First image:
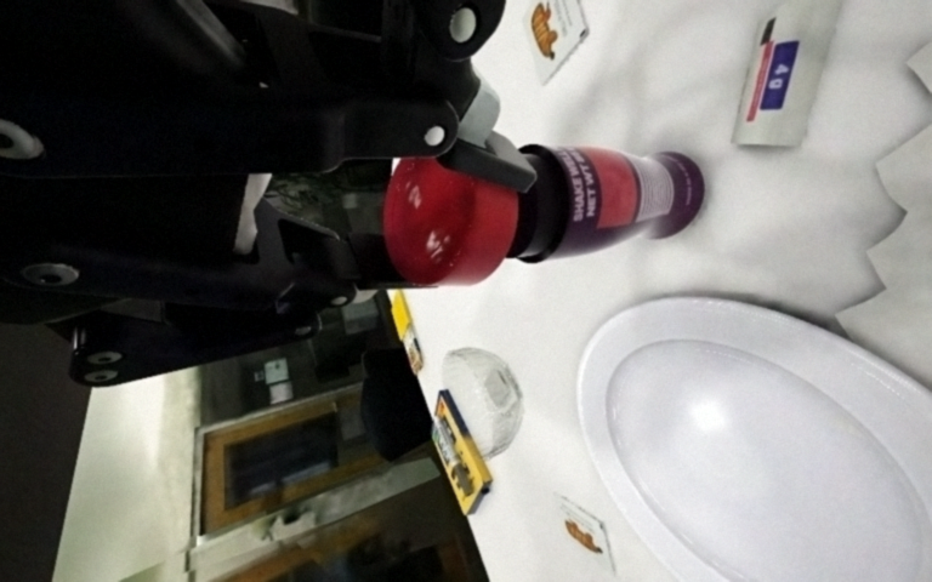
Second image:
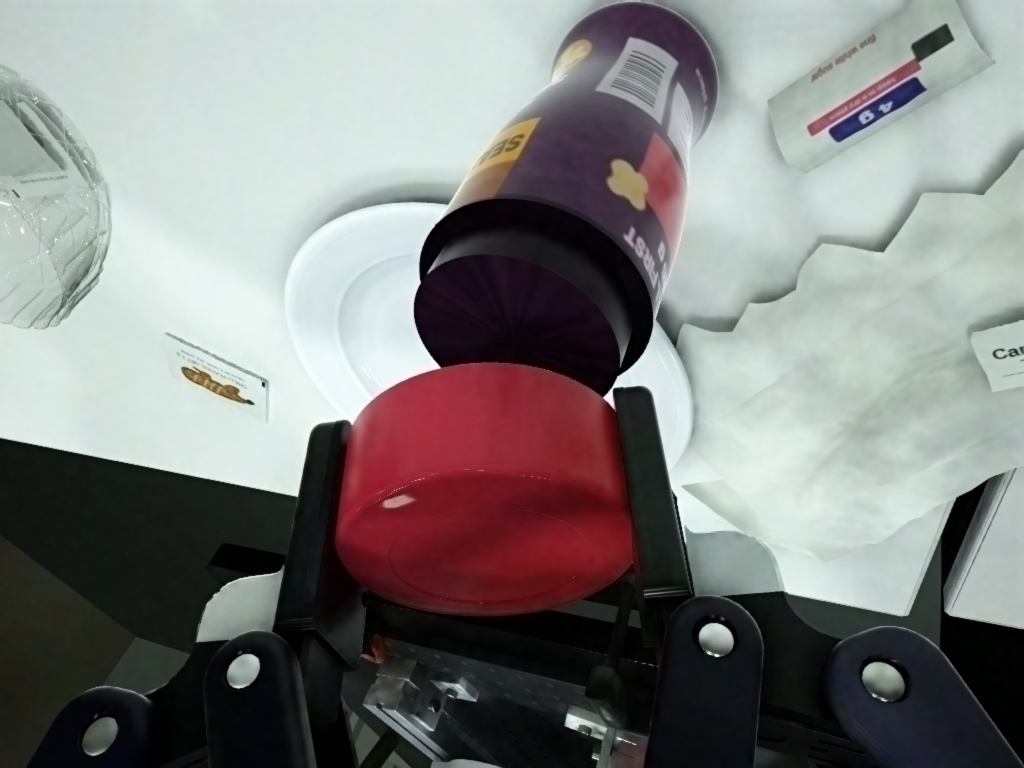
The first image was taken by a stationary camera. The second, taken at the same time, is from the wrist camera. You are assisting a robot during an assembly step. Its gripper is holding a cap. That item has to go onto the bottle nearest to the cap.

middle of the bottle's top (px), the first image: [504, 208]
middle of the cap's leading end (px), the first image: [464, 220]
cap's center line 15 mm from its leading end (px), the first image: [432, 213]
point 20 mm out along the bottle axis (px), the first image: [462, 211]
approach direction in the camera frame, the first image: [0.88, -0.18, 0.44]
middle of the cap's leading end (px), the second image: [488, 454]
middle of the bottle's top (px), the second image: [513, 342]
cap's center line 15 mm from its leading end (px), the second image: [489, 528]
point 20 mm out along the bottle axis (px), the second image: [476, 420]
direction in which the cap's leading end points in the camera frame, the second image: [-0.03, -0.75, 0.66]
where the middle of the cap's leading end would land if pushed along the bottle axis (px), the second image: [527, 366]
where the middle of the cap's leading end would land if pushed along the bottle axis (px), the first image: [513, 215]

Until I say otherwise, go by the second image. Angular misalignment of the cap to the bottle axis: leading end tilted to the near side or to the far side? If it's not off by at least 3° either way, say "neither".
far side

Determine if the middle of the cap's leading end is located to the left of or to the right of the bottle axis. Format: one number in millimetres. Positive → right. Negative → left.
4

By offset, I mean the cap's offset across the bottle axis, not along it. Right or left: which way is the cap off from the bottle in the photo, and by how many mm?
Right, 4 mm

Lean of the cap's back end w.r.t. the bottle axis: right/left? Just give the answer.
right

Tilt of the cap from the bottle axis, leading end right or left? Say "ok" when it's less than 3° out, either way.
left

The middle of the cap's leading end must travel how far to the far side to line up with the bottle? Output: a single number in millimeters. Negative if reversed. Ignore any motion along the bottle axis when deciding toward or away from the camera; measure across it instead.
-5

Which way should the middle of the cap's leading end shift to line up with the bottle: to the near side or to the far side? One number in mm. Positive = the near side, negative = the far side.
5

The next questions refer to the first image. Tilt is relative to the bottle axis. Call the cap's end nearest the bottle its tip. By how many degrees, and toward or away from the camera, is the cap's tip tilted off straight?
17.0 degrees, away from the camera.

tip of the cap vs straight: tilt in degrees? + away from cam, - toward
+17.0°
